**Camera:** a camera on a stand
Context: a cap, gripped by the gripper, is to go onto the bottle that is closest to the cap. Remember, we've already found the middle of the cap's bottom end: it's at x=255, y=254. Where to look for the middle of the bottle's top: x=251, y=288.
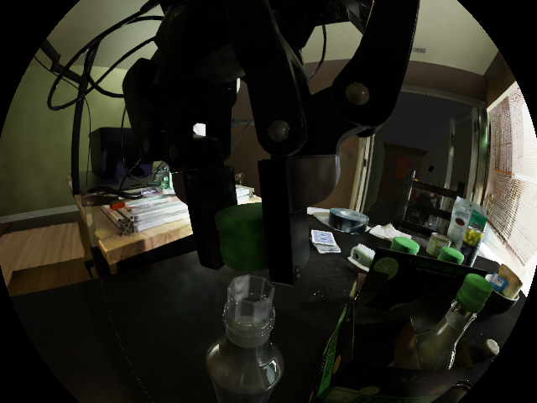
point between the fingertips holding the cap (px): x=254, y=264
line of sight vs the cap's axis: 63°
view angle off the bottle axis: 50°
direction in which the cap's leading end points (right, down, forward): [0.08, 0.98, 0.20]
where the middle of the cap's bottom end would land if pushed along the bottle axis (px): x=252, y=288

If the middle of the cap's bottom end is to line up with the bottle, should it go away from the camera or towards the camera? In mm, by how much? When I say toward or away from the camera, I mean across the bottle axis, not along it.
0 mm

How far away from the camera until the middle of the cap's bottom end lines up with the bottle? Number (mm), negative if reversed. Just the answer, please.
0

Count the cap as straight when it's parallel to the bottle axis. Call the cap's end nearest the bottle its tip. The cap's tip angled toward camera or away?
toward

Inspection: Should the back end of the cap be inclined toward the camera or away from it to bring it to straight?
The back end should be inclined 2° toward the camera.
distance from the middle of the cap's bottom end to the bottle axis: 0 mm
